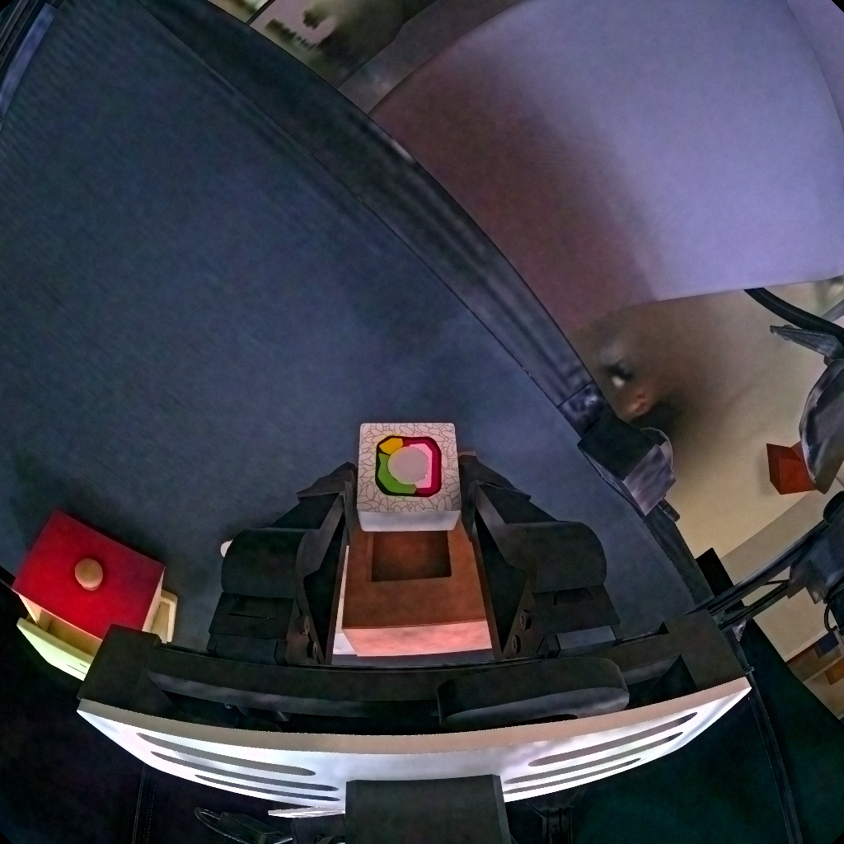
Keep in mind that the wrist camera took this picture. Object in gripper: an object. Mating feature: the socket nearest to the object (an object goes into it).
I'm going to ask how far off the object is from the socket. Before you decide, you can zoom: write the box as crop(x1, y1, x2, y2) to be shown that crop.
crop(280, 420, 510, 650)
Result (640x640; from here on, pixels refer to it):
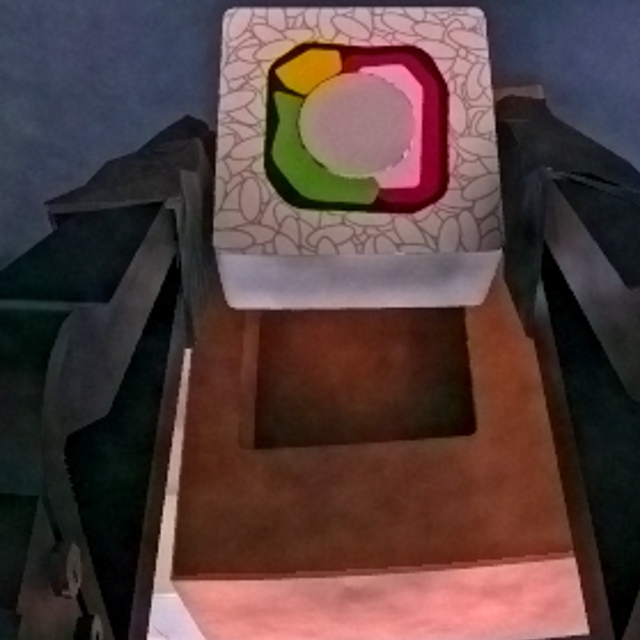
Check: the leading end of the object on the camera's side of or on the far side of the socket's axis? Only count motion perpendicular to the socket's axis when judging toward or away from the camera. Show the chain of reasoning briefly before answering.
Leading end at (353, 191), socket at (355, 347)
Gap along the axis ≈ 33.6 mm
Pushed straight in, it lands at (374, 326)
Its miss has a component of 17.8 px away from the camera
Scale that way ≈ 4.66 px/mm
Offset = 17.8 / 4.66 = 3.8 mm
Answer: far side
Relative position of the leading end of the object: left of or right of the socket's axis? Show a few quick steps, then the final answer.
Leading end at (353, 191), socket at (355, 347)
Gap along the axis ≈ 33.6 mm
Pushed straight in, it lands at (374, 326)
Its miss has a component of 22.3 px right
Scale that way ≈ 5.9 px/mm
Offset = 22.3 / 5.9 = 3.8 mm
Answer: right
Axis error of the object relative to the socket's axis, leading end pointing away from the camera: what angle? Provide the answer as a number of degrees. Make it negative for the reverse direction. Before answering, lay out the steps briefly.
If it were straight, the object would be seen about 44° from end-on
It's seen about 25° from end-on
Its back end leans 44 - 25 = 19° towards the camera, so its leading end points away from the camera
Answer: 19
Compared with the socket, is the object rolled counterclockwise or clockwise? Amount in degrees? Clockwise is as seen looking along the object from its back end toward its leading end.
0°
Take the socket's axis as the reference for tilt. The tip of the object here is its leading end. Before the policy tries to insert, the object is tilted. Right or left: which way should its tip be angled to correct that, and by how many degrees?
Right, 4 degrees
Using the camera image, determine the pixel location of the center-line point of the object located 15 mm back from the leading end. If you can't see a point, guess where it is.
(355, 146)
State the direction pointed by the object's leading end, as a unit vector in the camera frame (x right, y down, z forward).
[-0.05, 0.56, 0.83]
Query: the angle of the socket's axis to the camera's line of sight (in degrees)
36
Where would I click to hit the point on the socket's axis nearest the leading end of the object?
(331, 213)
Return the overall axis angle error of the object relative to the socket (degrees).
20
